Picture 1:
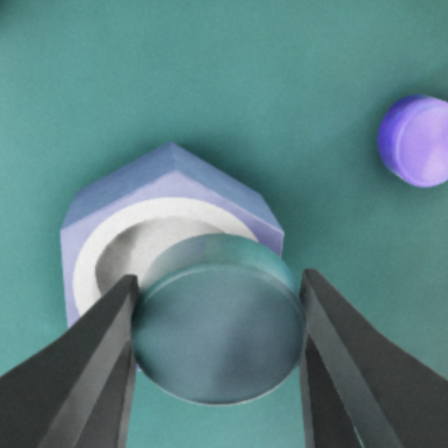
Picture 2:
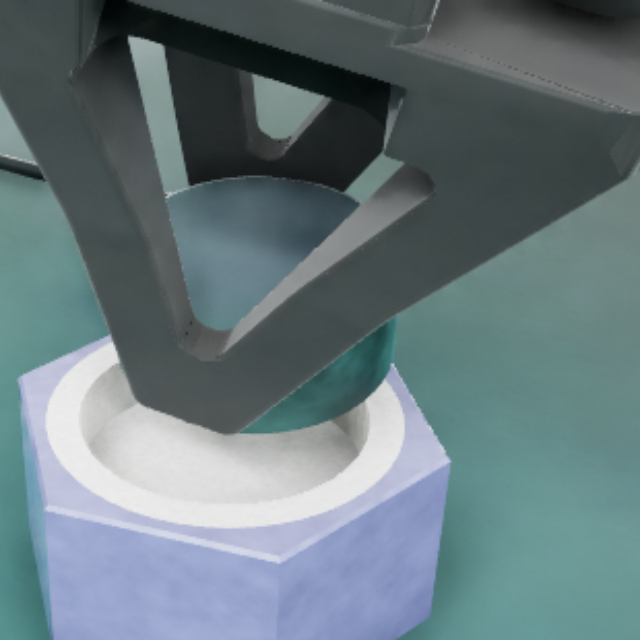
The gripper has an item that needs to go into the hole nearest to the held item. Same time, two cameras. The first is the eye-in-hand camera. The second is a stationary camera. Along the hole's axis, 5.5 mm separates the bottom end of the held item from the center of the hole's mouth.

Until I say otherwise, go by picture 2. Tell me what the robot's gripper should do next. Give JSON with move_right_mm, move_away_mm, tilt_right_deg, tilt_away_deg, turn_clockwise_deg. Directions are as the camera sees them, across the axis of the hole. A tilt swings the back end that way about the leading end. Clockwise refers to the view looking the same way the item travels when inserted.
{"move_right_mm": -4.0, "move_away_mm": -9.9, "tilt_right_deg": 1, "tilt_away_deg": 7, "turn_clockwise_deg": 0}
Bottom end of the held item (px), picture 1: [217, 305]
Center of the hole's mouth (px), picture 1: [172, 290]
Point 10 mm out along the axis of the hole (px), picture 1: [174, 312]
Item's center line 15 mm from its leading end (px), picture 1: [218, 342]
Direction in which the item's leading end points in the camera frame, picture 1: [0.00, -0.28, 0.96]
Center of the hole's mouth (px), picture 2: [222, 414]
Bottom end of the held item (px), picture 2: [253, 341]
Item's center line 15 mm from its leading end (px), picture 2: [254, 254]
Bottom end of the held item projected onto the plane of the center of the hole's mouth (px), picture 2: [252, 374]
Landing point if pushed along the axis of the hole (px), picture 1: [215, 294]

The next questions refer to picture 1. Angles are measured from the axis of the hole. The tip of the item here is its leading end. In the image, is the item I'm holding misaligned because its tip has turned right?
Yes

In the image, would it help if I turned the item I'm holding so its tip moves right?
No
